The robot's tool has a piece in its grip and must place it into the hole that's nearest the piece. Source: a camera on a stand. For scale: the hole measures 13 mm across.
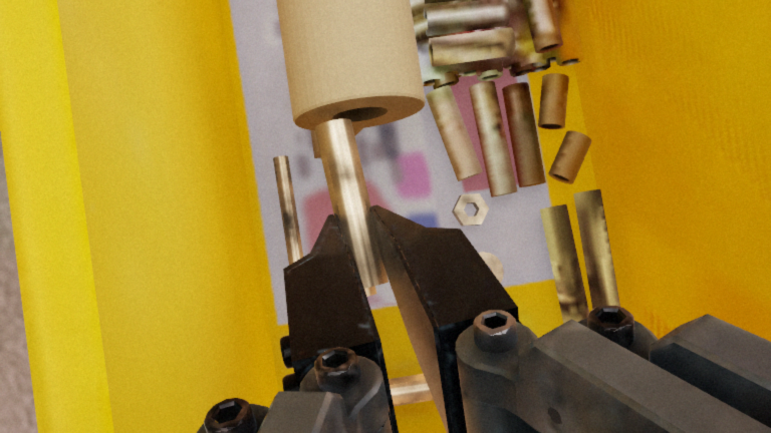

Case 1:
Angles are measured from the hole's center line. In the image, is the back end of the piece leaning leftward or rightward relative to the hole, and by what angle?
Rightward, 5°

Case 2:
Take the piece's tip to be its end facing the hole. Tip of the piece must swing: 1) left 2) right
2

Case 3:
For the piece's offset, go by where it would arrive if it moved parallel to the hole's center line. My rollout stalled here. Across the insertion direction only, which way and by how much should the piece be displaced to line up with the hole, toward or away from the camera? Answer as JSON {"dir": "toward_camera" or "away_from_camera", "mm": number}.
{"dir": "away_from_camera", "mm": 4.6}

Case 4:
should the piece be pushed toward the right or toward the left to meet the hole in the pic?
toward the right

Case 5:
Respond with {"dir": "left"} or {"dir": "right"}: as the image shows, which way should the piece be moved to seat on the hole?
{"dir": "right"}
